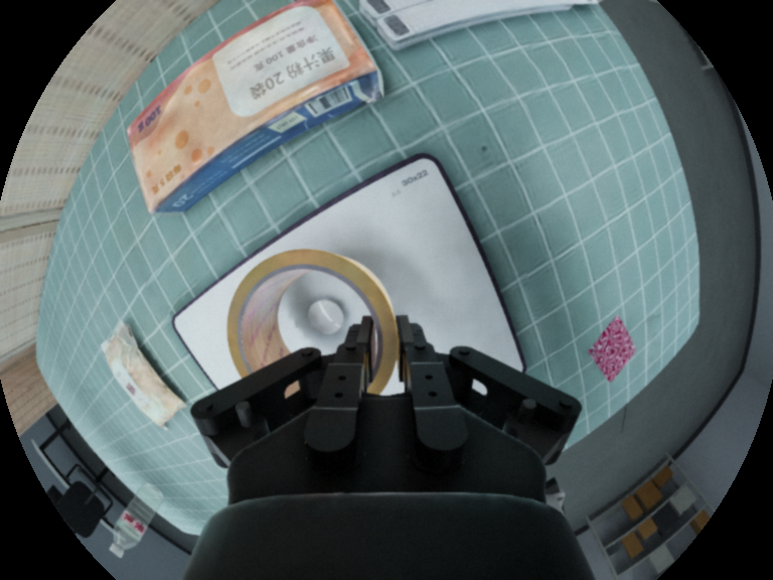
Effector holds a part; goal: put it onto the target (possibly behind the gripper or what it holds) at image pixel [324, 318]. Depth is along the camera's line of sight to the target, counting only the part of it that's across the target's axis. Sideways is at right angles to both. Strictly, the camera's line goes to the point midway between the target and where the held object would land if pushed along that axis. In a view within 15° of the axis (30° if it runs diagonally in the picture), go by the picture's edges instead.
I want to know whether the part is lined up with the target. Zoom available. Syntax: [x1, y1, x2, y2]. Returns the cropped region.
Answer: [250, 210, 430, 390]
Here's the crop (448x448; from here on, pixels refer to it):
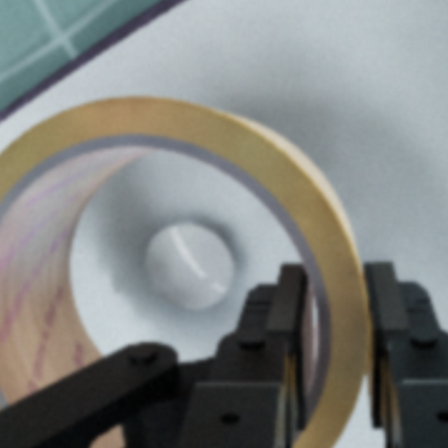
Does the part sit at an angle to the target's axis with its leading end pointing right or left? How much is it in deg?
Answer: 5.4 degrees right
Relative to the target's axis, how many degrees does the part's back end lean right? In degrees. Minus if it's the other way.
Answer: -5.4
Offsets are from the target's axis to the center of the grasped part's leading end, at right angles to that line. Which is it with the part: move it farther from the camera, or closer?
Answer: Move it farther from the camera, 7.6 mm.
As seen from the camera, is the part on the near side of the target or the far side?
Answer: near
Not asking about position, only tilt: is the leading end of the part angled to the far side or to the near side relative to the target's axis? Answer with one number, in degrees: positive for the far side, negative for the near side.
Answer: 10.2
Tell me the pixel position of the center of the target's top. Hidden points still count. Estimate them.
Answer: [186, 271]
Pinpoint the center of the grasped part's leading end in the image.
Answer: [192, 278]
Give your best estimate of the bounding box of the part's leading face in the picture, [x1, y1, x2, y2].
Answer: [40, 109, 359, 432]
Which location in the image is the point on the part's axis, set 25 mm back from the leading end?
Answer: [171, 298]
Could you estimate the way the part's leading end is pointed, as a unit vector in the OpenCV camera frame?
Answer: [-0.01, -0.08, 1.00]
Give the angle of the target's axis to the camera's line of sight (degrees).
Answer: 25.6
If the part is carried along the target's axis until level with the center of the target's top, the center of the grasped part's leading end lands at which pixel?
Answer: [204, 255]
